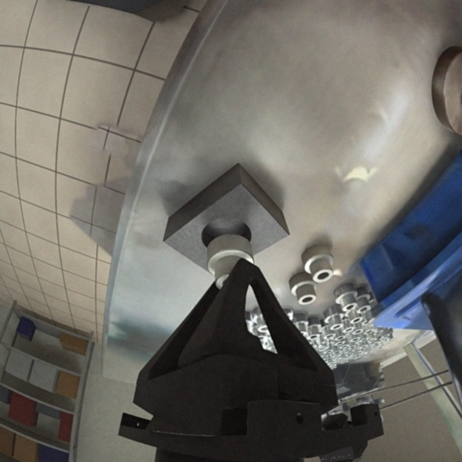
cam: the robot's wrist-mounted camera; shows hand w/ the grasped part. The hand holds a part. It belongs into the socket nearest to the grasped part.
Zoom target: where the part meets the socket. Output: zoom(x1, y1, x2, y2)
zoom(180, 190, 280, 290)
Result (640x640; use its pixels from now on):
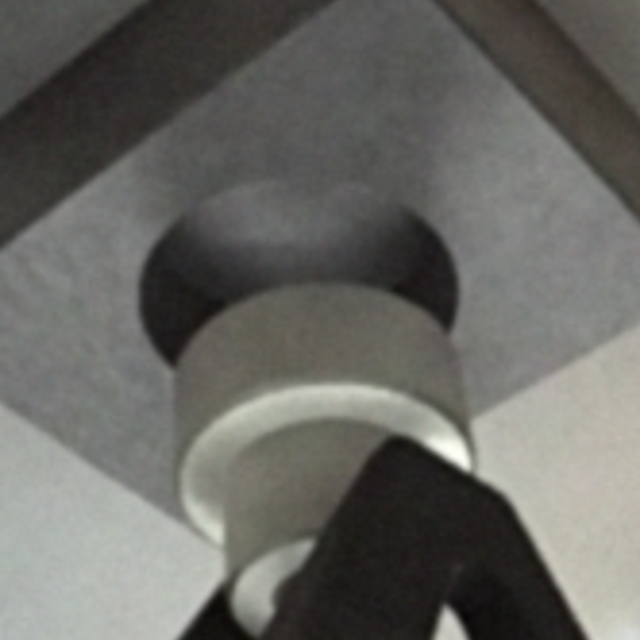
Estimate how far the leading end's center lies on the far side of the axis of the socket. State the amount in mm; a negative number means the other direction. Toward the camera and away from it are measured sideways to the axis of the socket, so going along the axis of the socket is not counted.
2
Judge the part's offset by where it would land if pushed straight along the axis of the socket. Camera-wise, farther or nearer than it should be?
Farther
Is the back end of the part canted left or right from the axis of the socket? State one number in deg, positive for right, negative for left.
1.6
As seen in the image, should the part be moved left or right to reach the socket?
Left
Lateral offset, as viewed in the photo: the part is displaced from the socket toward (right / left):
Right
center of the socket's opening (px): (299, 303)
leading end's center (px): (317, 389)
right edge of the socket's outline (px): (460, 297)
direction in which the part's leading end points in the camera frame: [-0.07, -0.67, 0.74]
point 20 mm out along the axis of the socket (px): (303, 447)
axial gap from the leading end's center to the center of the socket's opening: 10 mm
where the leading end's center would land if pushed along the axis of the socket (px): (314, 318)
